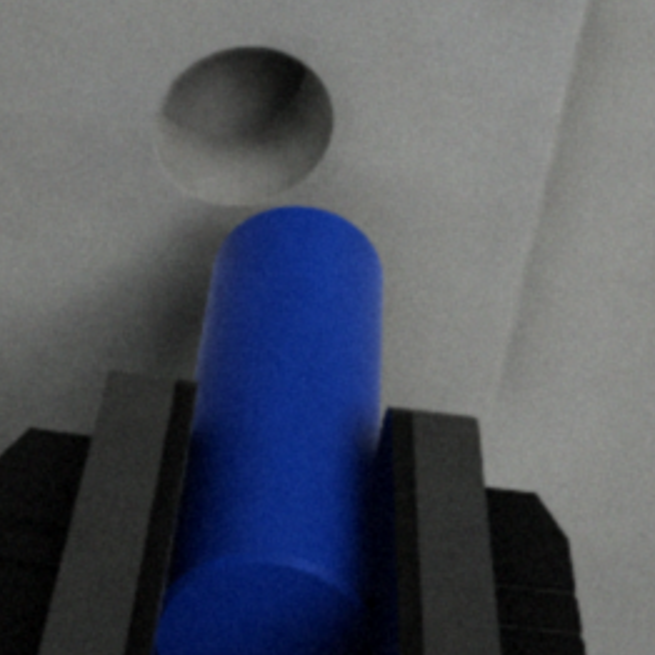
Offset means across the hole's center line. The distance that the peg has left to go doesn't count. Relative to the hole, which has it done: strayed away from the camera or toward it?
away

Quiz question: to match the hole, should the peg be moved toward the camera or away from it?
Toward it

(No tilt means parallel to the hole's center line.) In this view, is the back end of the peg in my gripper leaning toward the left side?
Yes

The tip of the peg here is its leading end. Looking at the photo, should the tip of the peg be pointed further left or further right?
It should be pointed further left.

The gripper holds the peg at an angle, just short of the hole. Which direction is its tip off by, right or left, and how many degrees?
Right, 12 degrees

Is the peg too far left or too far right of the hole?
right

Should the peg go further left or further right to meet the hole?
left

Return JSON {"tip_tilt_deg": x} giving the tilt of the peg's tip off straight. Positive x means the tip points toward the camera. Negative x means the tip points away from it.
{"tip_tilt_deg": -5}

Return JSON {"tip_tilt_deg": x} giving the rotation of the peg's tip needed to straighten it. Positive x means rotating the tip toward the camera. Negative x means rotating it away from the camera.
{"tip_tilt_deg": 5}
